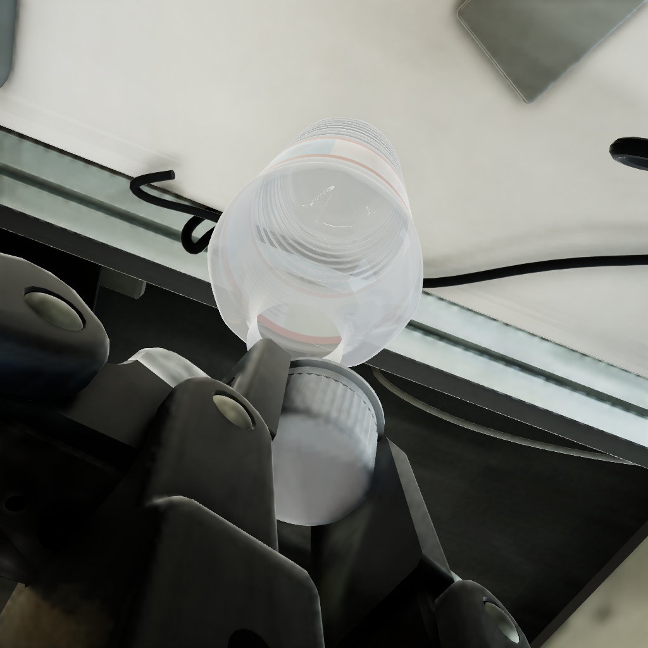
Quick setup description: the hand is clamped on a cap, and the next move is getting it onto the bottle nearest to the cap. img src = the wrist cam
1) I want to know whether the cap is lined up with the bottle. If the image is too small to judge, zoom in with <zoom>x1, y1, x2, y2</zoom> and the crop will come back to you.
<zoom>150, 250, 440, 540</zoom>
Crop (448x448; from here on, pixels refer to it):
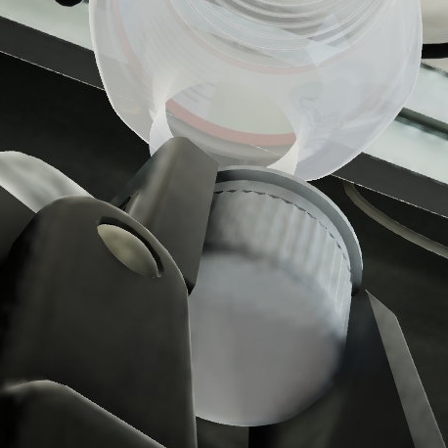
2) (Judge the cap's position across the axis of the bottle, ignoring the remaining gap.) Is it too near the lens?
No
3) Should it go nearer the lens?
Yes
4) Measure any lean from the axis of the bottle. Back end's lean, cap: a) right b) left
b
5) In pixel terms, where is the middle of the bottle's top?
x=233, y=113
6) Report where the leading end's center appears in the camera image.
x=255, y=258
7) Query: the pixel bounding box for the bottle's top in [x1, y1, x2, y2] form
[161, 45, 305, 175]
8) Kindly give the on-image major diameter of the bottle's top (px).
147 px
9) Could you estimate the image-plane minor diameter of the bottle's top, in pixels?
128 px
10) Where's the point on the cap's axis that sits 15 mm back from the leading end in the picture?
x=230, y=335
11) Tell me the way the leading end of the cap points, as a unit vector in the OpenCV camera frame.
[0.17, -0.42, 0.89]
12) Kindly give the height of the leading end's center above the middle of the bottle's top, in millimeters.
32 mm
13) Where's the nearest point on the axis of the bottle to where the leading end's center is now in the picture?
x=201, y=227
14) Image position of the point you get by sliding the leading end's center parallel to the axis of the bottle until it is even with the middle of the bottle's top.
x=275, y=138
